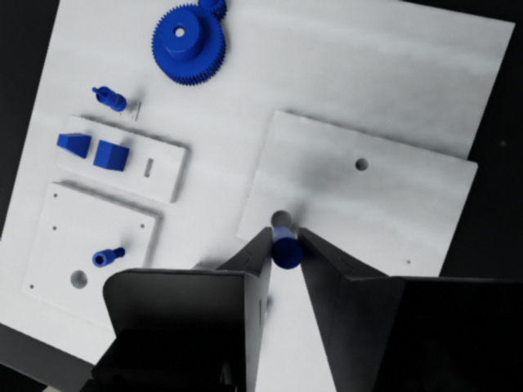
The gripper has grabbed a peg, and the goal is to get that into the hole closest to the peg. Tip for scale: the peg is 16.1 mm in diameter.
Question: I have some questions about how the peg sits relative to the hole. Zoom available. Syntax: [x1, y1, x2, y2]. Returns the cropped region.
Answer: [240, 190, 340, 290]
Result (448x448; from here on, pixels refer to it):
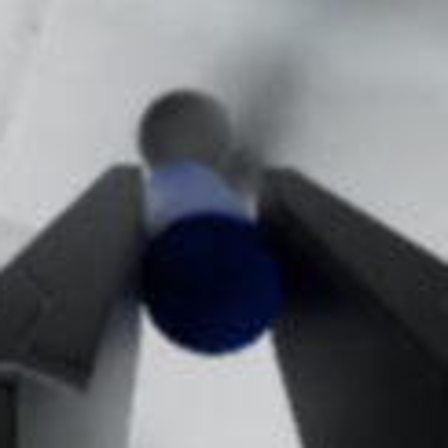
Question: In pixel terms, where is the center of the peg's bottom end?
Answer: (183, 207)
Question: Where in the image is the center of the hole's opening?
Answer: (186, 138)
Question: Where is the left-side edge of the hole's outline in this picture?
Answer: (137, 137)
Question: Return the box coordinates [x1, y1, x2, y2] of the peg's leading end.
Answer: [136, 160, 230, 254]
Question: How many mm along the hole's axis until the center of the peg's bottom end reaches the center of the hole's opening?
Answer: Hard to tell when looking along the axis: probably 0 to 6 mm. A look from the side would help.
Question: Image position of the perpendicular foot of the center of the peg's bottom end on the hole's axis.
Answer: (186, 139)
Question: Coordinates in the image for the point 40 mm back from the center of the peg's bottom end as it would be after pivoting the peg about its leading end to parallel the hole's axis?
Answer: (185, 284)
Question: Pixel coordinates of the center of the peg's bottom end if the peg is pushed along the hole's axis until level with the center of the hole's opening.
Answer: (183, 205)
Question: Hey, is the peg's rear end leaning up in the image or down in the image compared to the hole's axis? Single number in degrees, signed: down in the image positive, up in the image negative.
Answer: -4
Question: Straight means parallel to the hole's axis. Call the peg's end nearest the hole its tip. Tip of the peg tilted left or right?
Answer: Left
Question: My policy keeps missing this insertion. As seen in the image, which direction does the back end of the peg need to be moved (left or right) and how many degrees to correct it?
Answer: Left, 3 degrees
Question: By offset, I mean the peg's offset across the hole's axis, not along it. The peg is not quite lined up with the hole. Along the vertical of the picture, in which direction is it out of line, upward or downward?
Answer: Downward
